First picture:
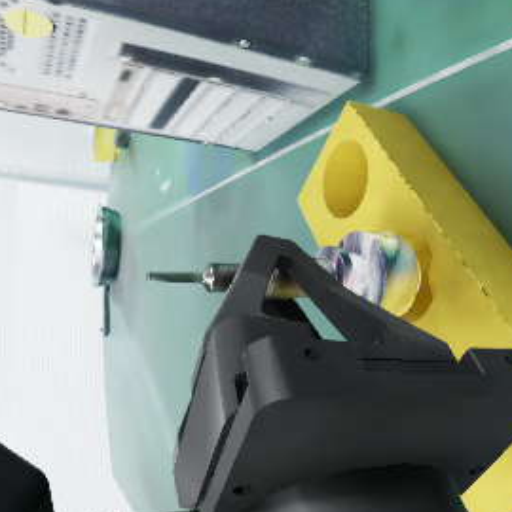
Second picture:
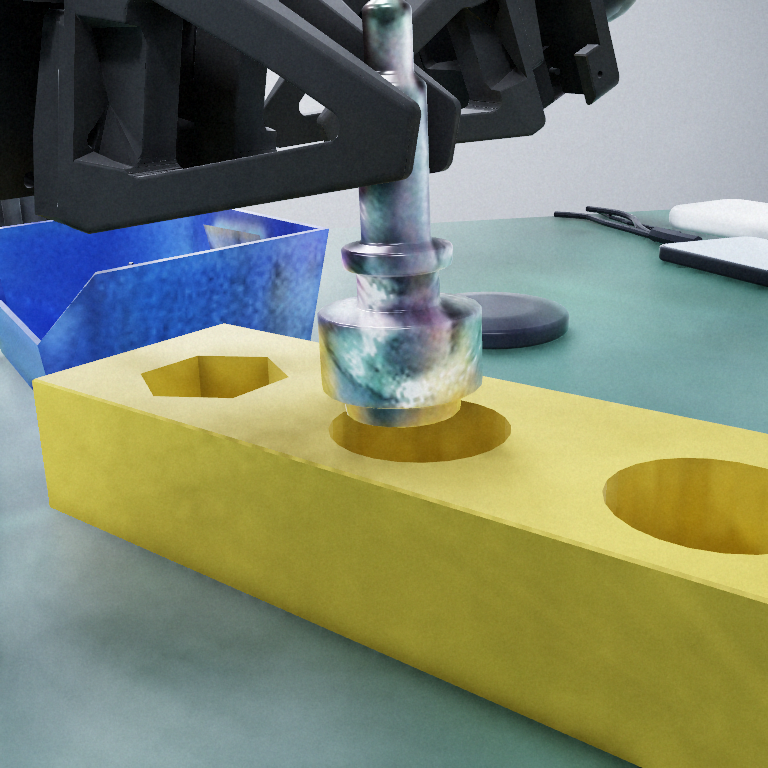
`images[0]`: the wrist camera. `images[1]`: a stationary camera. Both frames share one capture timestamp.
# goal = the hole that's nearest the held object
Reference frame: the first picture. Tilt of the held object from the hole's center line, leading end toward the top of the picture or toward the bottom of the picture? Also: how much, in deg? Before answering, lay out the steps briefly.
Leading end at (400, 274)
50 mm back along its center line: (297, 277)
If it were straight, that would be at (296, 273)
The difference has a component of 3.6 px toward the bottom of the picture
At about 2.74 px/mm, that's 3.6 / 2.74 = 1.3 mm
Its tail end leans asin(1.3 / 50) = 1° that way, so its leading end points toward the top of the picture
Answer: Up, 1°

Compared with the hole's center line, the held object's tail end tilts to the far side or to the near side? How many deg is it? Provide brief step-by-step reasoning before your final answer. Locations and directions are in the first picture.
Leading end at (400, 274)
50 mm back along its center line: (297, 277)
If it were straight, that would be at (296, 273)
The difference has a component of 1.5 px to the near side
At about 1.33 px/mm, that's 1.5 / 1.33 = 1.1 mm
Its tail end leans asin(1.1 / 50) = 1° that way, so its leading end points to the far side
Answer: Near side, 1°

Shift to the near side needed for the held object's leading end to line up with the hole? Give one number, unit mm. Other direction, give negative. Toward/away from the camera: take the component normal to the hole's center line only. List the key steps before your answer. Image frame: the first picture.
The first picture: leading end at (400, 274), hole at (402, 276)
The second picture: leading end at (403, 408), hole at (419, 426)
Let g be the gap along the axis, d the offset away from the first picture's camera, and s the offset downward in the first picture
s ≈ -0.9 mm
In the first picture it looks 1.2 mm out along the axis: 0.76 g + 0.66 d = 1.2
In the second picture it looks -3.6 mm across the axis (right is positive): 0.98 d - 0.2 s = -3.6
Solving: g = 4.9 mm, d = -3.9 mm
Answer: -3.9

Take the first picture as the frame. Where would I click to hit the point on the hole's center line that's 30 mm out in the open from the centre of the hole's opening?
(346, 276)

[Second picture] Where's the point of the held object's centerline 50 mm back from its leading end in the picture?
(393, 183)

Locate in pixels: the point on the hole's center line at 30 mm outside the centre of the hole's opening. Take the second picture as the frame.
(418, 298)

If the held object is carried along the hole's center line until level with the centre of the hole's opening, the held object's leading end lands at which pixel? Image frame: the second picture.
(403, 429)

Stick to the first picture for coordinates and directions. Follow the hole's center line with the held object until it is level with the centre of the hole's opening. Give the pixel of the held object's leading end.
(408, 274)

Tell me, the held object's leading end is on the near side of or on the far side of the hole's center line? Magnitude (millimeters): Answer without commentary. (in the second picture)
Near side, 1.7 mm

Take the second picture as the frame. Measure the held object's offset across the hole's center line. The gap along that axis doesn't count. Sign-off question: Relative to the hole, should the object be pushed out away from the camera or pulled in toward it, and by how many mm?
Out away from the camera, 1.7 mm

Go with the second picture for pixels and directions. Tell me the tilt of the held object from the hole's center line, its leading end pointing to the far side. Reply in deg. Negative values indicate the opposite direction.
-1

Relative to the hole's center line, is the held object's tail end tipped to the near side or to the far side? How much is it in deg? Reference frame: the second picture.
Far side, 1°

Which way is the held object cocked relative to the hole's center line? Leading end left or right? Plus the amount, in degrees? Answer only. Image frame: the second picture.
Right, 2°

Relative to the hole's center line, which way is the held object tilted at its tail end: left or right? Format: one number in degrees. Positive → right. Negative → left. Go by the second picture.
-2
